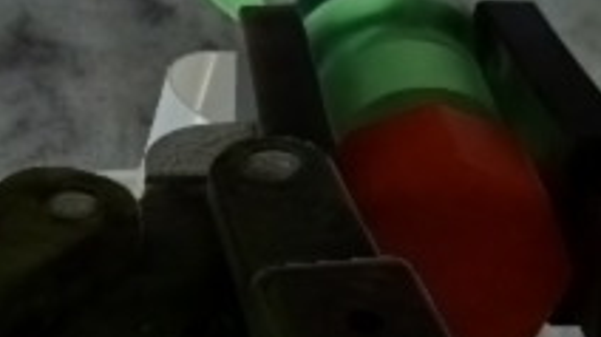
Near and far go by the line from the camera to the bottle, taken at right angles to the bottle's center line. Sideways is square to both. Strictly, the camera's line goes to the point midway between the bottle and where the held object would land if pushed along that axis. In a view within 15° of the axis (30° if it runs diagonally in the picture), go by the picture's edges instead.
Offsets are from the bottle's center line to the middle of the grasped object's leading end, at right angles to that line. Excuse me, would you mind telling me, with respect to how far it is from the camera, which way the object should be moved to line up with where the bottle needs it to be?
Farther from the camera
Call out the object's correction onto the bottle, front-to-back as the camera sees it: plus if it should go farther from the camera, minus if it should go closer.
+2 mm
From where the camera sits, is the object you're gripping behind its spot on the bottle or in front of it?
In front
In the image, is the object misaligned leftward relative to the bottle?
Yes
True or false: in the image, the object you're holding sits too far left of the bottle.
True
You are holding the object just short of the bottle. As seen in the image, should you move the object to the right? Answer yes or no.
Yes
